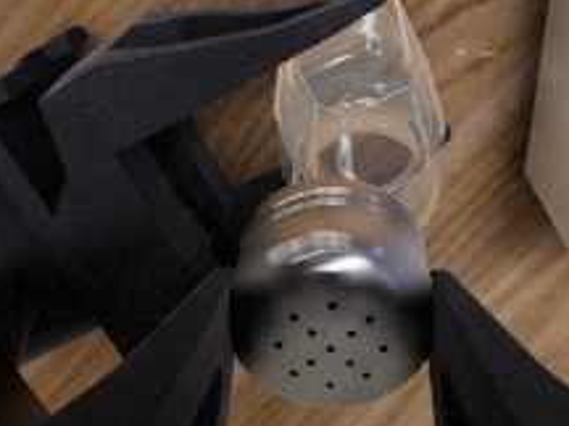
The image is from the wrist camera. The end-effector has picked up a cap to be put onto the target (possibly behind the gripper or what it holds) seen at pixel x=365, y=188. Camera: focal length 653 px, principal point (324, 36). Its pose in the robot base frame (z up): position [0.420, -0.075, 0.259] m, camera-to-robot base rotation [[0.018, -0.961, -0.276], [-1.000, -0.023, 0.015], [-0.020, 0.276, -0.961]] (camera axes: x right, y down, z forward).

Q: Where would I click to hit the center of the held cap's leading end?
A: (332, 254)

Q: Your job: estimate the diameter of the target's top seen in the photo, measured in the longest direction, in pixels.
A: 148

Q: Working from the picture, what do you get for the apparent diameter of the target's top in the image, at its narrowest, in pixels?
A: 130

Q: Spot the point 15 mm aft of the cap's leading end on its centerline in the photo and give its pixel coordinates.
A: (331, 317)

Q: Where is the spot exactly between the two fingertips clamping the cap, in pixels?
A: (331, 298)

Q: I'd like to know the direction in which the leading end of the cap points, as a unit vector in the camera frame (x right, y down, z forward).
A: [0.02, -0.37, 0.93]

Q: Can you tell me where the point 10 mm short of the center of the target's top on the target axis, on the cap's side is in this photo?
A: (367, 214)

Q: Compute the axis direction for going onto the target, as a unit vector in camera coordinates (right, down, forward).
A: [0.02, -0.28, 0.96]

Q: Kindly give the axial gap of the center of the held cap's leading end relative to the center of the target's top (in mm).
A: 15.5

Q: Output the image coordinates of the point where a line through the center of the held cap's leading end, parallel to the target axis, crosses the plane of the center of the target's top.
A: (332, 208)

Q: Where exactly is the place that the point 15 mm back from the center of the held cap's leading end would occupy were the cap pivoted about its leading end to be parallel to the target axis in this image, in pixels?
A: (331, 309)

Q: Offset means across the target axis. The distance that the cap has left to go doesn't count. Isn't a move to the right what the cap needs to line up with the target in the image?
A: Yes

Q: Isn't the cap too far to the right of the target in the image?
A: No

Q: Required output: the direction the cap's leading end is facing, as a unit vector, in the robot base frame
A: [0.10, 0.00, -0.99]

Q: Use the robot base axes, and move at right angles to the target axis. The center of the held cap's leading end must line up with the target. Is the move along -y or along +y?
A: -y

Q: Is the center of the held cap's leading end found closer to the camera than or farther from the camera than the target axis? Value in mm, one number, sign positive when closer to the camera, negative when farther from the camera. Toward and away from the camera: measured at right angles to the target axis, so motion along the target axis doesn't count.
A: -4.5

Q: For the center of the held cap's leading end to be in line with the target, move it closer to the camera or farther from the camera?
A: closer

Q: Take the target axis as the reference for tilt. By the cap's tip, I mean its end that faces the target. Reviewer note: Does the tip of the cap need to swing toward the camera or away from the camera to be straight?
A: The tip needs to swing 6° away from the camera.

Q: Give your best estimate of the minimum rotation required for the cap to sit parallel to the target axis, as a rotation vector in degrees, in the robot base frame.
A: [0, 6, 0]

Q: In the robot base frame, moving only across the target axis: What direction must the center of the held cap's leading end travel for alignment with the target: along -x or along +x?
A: +x
